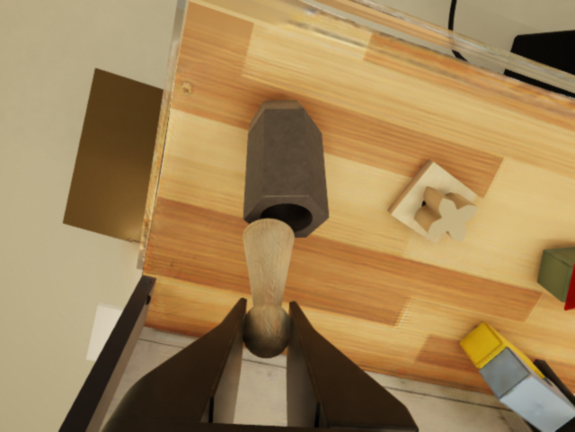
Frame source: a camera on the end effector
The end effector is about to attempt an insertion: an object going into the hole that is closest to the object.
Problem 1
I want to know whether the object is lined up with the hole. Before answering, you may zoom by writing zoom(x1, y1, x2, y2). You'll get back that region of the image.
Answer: zoom(140, 132, 440, 432)
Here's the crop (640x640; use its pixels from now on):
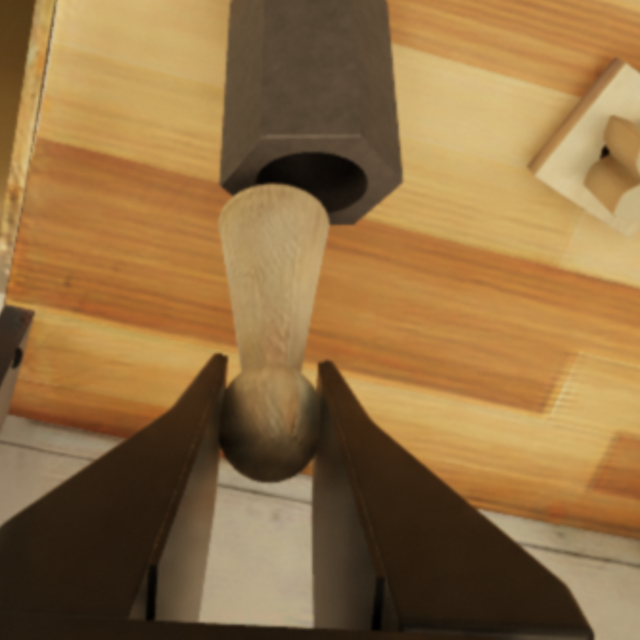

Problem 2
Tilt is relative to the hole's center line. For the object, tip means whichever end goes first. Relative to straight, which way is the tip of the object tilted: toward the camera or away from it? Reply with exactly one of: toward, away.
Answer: away

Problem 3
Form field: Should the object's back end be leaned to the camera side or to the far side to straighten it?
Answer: The back end should be leaned 14° to the far side.

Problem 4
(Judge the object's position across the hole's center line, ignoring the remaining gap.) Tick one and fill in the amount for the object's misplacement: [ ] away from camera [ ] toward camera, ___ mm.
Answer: Away from camera, 5.6 mm

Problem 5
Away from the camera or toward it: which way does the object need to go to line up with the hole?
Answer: toward

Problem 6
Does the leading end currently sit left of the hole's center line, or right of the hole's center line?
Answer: left

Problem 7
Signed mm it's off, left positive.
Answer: 8.4 mm

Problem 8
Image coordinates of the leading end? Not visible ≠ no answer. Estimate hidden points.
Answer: (274, 222)

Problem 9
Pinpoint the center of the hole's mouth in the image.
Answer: (311, 185)

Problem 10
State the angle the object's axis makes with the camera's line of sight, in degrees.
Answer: 45

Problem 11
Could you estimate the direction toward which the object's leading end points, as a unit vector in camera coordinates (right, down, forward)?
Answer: [-0.02, -0.67, 0.74]

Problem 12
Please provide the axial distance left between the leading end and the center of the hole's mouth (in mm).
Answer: 6.4

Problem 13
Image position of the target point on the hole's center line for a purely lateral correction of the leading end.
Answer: (311, 209)

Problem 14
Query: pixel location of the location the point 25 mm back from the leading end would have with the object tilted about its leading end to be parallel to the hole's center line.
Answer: (272, 325)

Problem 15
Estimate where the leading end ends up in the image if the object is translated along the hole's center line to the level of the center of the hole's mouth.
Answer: (274, 198)

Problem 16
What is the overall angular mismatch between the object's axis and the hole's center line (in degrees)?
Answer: 14
